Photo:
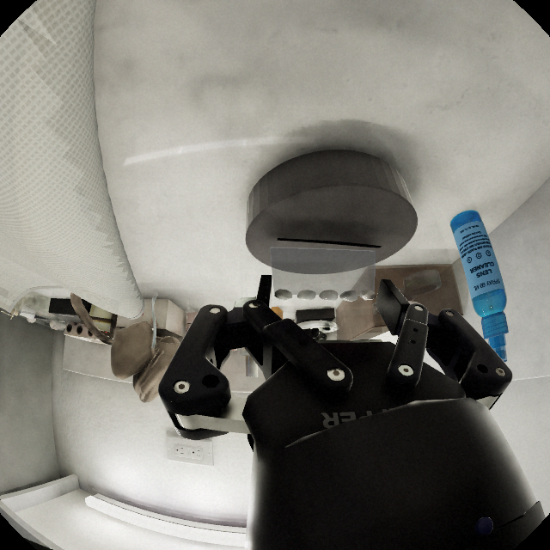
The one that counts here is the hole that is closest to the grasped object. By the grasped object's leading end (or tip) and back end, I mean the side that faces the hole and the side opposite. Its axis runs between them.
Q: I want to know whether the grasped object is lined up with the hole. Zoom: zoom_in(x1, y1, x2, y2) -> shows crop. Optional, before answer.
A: zoom_in(240, 170, 440, 370)
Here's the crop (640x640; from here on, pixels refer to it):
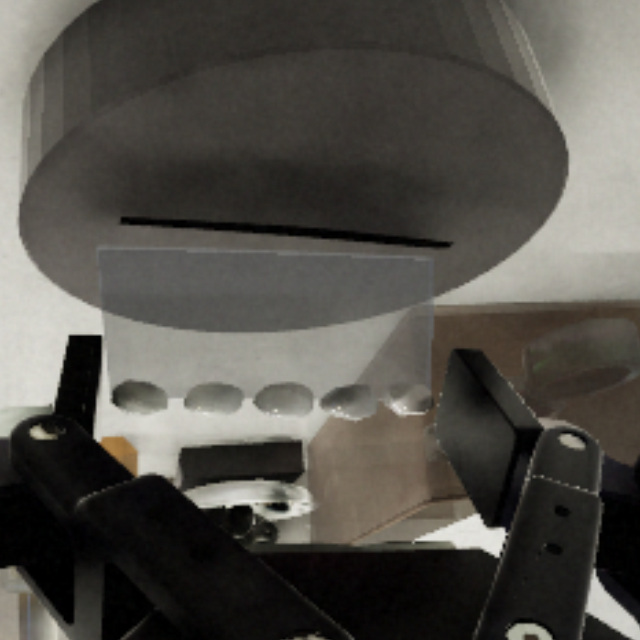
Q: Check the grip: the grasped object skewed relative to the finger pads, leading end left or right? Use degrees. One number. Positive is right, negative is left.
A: -4
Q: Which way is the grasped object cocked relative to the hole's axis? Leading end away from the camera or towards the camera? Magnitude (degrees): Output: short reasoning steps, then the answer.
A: Leading end at (276, 250)
30 mm back along its center line: (287, 392)
If it were straight, that would be at (292, 387)
The difference has a component of 6.0 px away from the camera
At about 1.46 px/mm, that's 6.0 / 1.46 = 4.1 mm
Its back end leans asin(4.1 / 30) = 8° that way, so its leading end points towards the camera
Answer: towards, 8 degrees
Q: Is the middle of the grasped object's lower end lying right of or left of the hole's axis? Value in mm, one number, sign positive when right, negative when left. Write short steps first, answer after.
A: Leading end at (276, 250), hole at (299, 231)
Gap along the axis ≈ 3.8 mm
Pushed straight in, it lands at (274, 234)
Its miss has a component of 25.2 px left
Scale that way ≈ 4.69 px/mm
Offset = 25.2 / 4.69 = 5.4 mm
Answer: -5.4
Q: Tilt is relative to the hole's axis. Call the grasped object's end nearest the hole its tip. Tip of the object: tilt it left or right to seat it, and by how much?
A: Left by 2°
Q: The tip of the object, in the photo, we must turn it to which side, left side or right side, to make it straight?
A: left
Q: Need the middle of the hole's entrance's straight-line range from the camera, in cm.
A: 17.1 cm
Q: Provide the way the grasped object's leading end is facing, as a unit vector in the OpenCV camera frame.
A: [-0.02, -0.97, 0.23]
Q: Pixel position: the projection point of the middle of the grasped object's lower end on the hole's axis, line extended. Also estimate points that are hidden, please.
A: (302, 247)
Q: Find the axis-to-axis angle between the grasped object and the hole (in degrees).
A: 8 degrees
